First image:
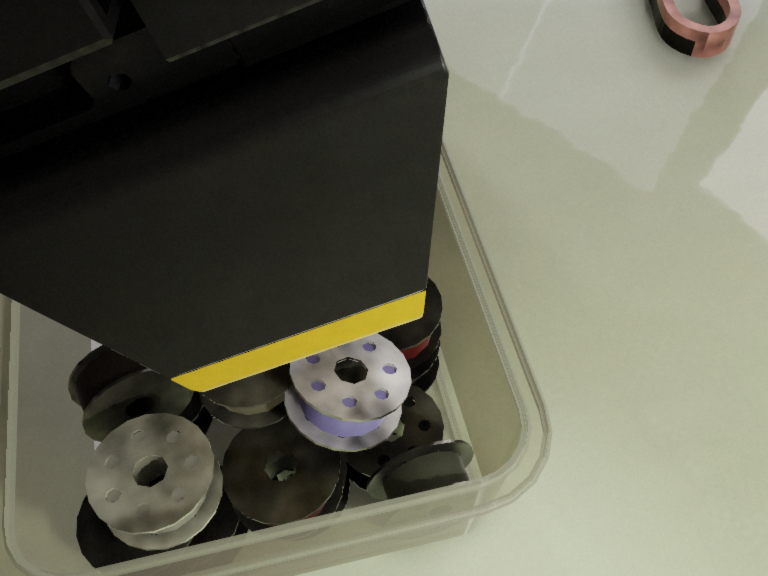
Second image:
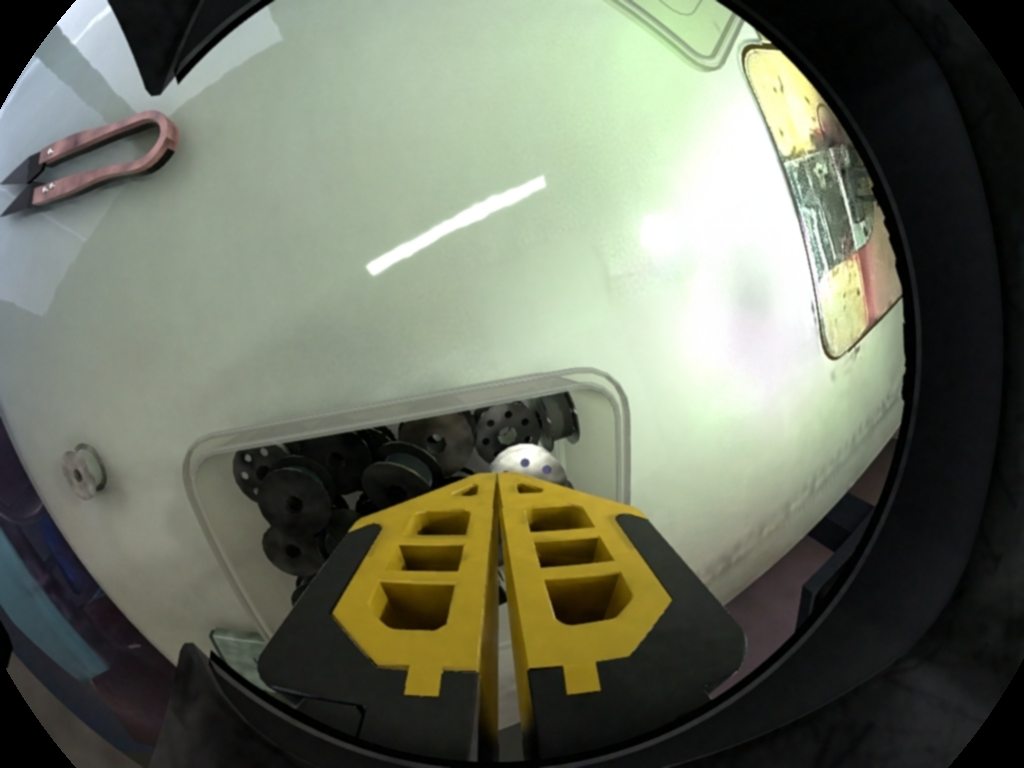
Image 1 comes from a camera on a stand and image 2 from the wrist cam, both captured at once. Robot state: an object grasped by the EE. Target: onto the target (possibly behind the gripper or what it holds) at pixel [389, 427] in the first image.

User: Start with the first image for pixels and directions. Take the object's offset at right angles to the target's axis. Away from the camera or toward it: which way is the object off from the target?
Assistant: toward
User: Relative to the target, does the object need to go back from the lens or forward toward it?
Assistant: Back from the lens, 1.4 mm.
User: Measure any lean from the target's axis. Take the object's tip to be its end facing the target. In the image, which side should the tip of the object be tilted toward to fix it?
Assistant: Right
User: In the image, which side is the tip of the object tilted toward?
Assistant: Left
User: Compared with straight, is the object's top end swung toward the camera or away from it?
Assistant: The top end is swung away from the camera.
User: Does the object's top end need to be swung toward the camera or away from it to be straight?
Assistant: The top end needs to be swung toward the camera.
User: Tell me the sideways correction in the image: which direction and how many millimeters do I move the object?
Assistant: Right, 8.1 mm
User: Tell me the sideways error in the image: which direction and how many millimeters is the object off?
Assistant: Left, 8.1 mm
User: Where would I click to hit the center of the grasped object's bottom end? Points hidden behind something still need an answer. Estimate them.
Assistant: [343, 402]
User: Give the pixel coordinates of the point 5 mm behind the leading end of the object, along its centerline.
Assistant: [347, 384]
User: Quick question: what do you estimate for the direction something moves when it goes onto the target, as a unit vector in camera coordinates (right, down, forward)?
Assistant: [0.03, 0.58, 0.82]
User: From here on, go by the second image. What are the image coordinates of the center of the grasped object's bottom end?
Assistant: [524, 480]
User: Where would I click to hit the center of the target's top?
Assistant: [507, 435]
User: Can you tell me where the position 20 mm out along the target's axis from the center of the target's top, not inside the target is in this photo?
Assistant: [526, 462]
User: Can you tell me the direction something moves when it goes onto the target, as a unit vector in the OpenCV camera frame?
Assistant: [-0.25, -0.22, 0.94]
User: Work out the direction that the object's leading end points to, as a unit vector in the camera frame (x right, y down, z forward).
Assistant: [-0.07, 0.00, 1.00]
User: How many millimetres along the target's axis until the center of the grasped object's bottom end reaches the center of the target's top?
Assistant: 14.7 mm
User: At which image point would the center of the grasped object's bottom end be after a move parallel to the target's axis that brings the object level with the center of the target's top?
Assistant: [511, 459]
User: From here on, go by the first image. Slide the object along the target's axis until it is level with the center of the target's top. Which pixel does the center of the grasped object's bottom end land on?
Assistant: [348, 438]
